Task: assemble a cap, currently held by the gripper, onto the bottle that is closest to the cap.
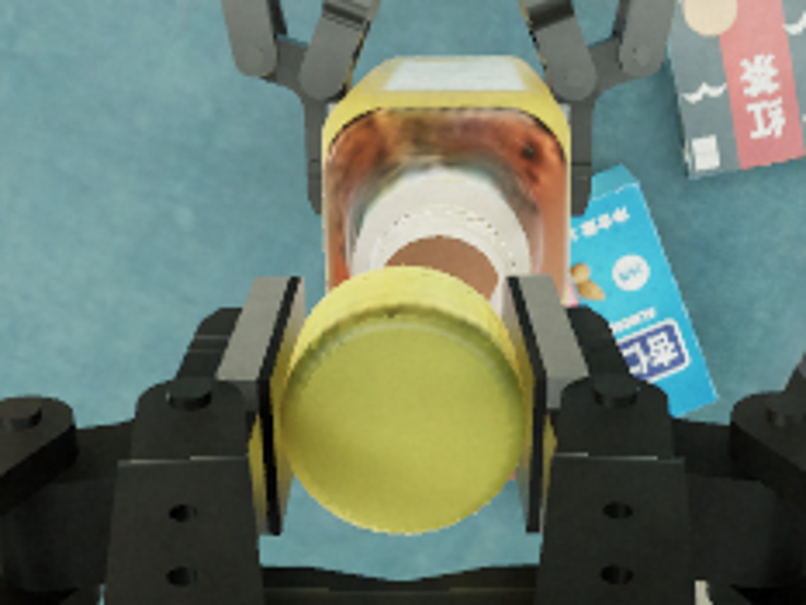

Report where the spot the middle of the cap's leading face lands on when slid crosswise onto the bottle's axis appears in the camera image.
[431, 367]
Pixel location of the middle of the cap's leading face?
[404, 370]
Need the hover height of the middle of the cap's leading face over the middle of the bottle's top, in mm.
35 mm
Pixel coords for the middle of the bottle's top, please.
[439, 296]
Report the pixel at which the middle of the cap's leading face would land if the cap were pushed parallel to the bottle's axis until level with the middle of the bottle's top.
[416, 298]
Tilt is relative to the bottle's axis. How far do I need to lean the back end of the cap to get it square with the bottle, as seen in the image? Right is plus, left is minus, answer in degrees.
-3°
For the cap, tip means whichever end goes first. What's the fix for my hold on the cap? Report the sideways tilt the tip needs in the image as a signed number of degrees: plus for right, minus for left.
3°
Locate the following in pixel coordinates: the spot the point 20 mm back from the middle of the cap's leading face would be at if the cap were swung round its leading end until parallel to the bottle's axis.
[393, 426]
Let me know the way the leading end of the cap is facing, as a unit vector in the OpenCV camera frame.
[0.00, -0.14, 0.99]
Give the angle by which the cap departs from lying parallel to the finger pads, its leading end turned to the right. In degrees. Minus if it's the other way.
0
